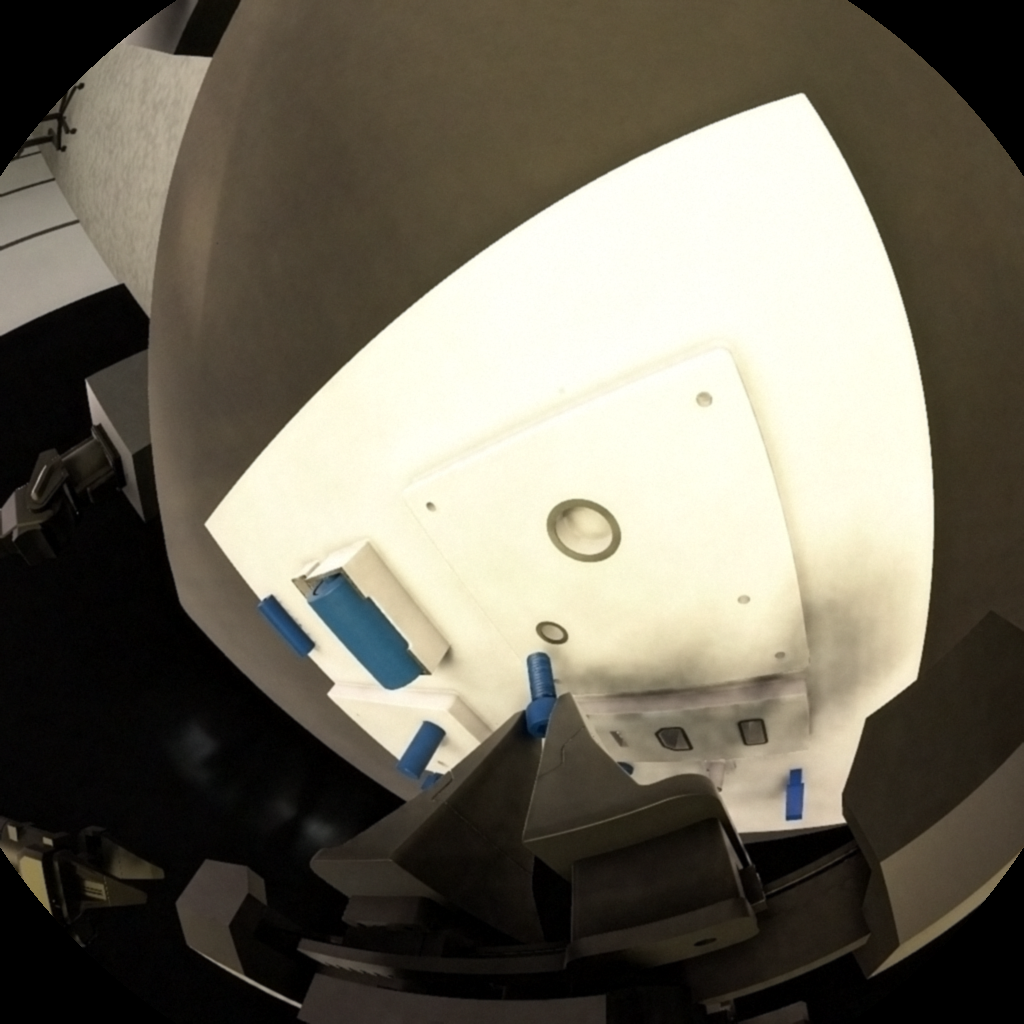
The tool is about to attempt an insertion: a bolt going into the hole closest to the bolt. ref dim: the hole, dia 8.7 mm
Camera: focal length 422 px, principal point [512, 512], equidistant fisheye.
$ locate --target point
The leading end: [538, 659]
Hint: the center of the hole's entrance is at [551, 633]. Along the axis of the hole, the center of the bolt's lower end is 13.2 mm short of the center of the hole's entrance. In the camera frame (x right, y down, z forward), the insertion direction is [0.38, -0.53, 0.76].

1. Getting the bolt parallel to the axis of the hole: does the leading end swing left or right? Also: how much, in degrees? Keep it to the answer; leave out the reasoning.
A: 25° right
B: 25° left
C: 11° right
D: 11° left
A
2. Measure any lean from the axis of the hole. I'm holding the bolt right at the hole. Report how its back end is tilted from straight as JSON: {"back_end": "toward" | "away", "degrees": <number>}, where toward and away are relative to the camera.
{"back_end": "toward", "degrees": 10}
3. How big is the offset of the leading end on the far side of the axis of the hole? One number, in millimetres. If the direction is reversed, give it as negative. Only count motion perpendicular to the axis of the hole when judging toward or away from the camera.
-0.3
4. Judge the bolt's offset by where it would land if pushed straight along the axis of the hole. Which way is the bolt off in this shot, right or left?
It's off to the left.
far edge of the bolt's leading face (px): [535, 666]
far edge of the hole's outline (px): [549, 639]
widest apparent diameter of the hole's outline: 24 px
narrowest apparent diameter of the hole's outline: 14 px
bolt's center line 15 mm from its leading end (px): [543, 694]
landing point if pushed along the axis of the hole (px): [550, 632]
